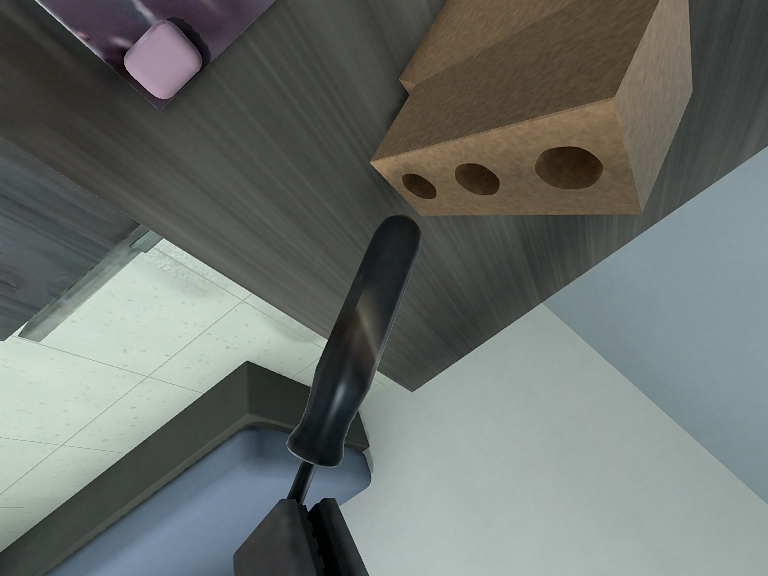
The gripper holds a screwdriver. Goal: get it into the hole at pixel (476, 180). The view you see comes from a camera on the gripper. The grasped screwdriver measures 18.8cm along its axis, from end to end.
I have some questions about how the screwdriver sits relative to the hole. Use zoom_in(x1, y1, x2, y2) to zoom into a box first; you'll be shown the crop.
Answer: zoom_in(190, 10, 580, 400)
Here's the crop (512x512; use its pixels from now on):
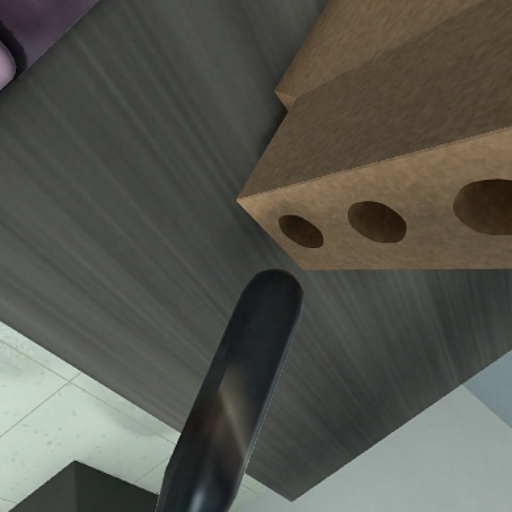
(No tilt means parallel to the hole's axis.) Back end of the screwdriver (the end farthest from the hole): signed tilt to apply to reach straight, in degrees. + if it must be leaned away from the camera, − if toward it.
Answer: 9°
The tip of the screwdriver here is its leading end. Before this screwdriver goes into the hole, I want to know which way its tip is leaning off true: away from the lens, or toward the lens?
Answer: Away from the lens
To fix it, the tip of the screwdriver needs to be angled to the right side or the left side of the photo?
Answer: It needs to be angled to the right side.
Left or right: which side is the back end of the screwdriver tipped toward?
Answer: Right
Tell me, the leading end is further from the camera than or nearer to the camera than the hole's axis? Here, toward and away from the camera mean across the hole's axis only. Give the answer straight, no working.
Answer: Nearer
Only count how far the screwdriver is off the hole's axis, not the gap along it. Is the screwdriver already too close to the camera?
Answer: Yes
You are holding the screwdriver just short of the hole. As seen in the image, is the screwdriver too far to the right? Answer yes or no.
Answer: No
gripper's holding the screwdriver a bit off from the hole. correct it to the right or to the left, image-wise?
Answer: to the right
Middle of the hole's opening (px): [376, 223]
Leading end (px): [283, 274]
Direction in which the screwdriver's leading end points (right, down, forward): [0.35, -0.89, 0.30]
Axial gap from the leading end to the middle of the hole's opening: 32 mm
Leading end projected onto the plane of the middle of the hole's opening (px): [330, 190]
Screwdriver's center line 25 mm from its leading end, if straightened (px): [243, 346]
